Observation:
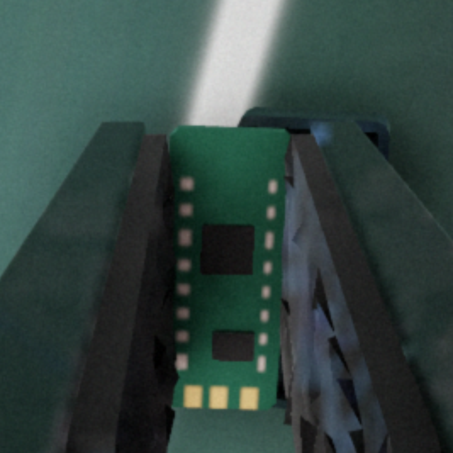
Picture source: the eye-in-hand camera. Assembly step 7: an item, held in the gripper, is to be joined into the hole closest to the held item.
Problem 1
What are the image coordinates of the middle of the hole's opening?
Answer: [307, 272]
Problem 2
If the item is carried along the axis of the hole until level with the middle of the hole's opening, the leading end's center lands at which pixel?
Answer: [243, 235]
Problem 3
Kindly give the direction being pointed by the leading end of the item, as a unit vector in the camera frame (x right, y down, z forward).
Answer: [0.00, -0.30, 0.95]
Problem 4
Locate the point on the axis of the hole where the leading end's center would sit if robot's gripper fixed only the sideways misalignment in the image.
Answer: [296, 312]
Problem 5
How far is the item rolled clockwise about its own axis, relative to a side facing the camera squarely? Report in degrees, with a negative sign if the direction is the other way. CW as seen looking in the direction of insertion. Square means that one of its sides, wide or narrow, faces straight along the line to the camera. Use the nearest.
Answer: +5
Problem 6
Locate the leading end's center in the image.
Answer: [225, 271]
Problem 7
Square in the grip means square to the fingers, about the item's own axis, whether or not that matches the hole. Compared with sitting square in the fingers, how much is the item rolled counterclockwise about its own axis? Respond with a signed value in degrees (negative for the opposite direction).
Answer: -2
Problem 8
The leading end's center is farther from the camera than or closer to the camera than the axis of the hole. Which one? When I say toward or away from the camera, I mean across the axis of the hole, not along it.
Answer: closer
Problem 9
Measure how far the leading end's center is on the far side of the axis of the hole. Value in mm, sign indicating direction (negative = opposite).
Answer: -1
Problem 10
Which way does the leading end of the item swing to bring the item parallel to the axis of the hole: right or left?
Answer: right
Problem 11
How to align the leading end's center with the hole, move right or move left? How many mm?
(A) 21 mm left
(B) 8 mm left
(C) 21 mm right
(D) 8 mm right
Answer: D
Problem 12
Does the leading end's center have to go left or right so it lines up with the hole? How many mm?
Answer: right, 8 mm
